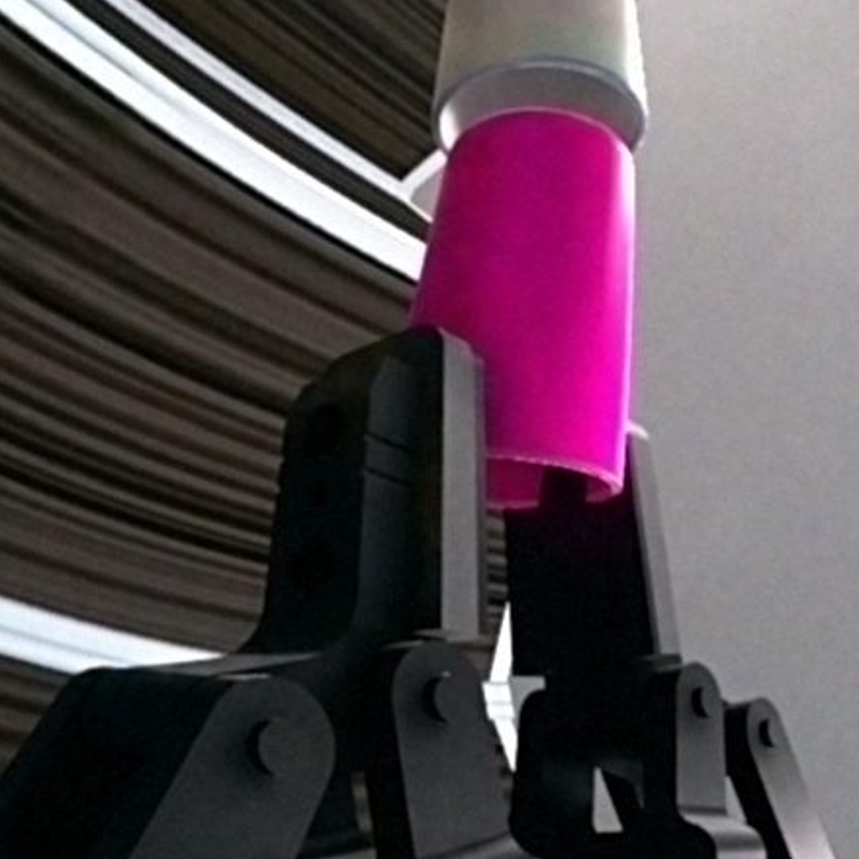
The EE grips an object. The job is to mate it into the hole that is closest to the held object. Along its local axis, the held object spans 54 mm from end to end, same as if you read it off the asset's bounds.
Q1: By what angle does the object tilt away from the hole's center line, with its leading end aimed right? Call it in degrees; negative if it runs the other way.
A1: 4.4
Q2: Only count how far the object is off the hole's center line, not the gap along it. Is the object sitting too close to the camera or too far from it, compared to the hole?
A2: Too close
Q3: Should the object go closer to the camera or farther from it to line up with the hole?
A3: Farther
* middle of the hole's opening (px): x=539, y=131
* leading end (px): x=541, y=153
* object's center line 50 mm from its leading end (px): x=512, y=455
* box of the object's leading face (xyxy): [457, 100, 626, 197]
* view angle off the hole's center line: 53.2°
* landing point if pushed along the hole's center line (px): x=541, y=125
